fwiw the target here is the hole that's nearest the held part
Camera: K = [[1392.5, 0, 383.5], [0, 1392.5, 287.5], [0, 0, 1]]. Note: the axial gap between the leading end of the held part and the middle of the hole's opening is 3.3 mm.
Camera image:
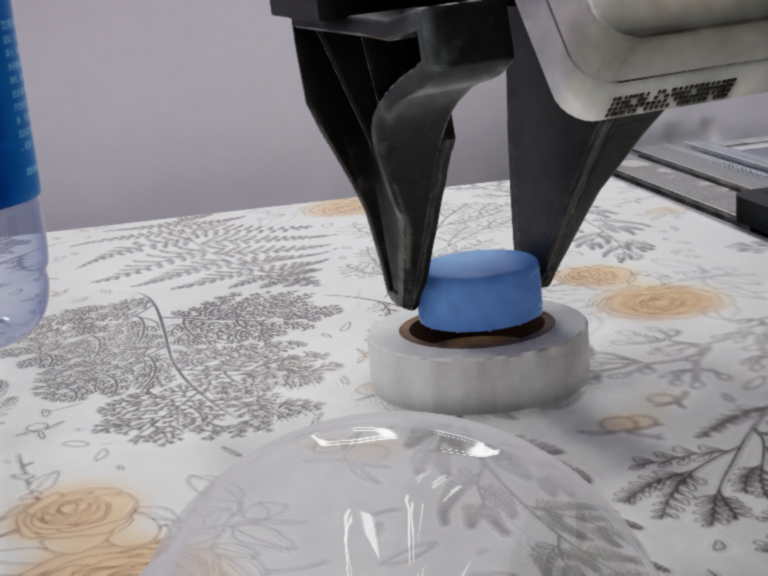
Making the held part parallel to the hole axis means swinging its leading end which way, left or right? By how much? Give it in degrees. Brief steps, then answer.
Leading end at (481, 314)
10 mm back along its center line: (477, 277)
If it were straight, that would be at (478, 277)
The difference has a component of 1.0 px left
At about 3.86 px/mm, that's 1.0 / 3.86 = 0.3 mm
Its upper end leans asin(0.3 / 10) = 2° that way, so its leading end points right
Answer: Left, 2 degrees

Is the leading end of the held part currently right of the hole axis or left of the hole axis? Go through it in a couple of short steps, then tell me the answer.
Leading end at (481, 314), hole at (476, 325)
Gap along the axis ≈ 3.3 mm
Pushed straight in, it lands at (481, 326)
Its miss has a component of 4.9 px right
Scale that way ≈ 3.81 px/mm
Offset = 4.9 / 3.81 = 1.3 mm
Answer: Right

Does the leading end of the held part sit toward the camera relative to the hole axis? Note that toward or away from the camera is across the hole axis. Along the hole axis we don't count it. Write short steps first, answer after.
Leading end at (481, 314), hole at (476, 325)
Gap along the axis ≈ 3.3 mm
Pushed straight in, it lands at (481, 326)
Its miss has a component of 1.6 px toward the camera
Scale that way ≈ 1.06 px/mm
Offset = 1.6 / 1.06 = 1.5 mm
Answer: Yes
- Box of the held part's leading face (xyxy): [419, 297, 543, 333]
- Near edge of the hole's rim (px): (477, 345)
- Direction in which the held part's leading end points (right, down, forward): [0.10, 0.96, 0.25]
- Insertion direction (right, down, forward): [0.08, 0.97, 0.25]
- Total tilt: 2 degrees
